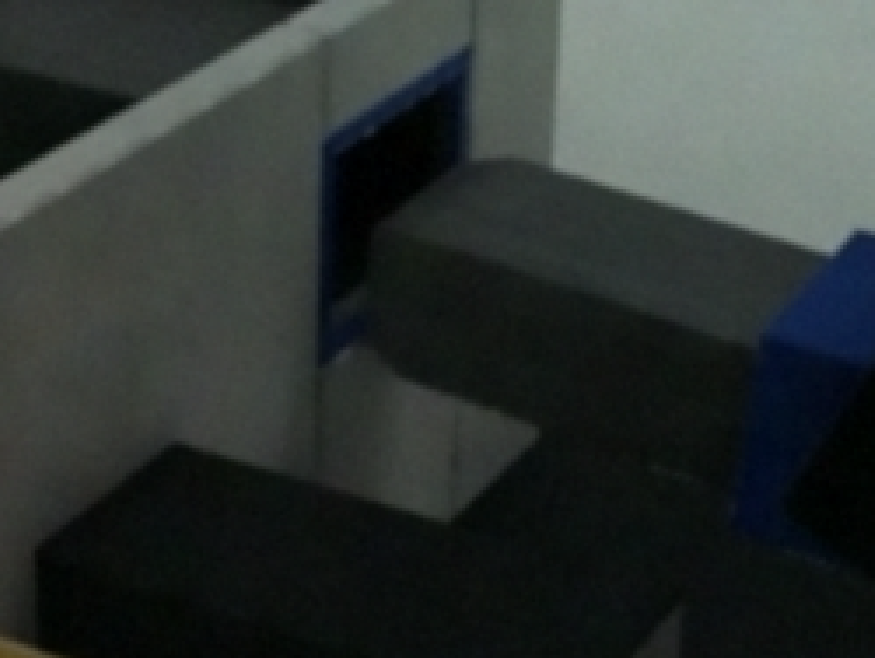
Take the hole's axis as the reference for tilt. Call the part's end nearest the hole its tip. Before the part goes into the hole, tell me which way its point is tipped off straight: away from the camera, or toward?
Toward

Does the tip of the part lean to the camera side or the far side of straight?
It leans to the camera side, by 2°.

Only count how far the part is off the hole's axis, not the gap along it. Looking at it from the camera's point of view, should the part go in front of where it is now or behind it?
behind

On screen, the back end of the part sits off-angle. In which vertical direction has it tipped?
Down

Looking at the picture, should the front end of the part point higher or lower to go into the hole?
lower

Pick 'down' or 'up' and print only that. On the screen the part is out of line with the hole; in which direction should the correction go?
up

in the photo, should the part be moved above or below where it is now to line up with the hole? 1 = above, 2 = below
1
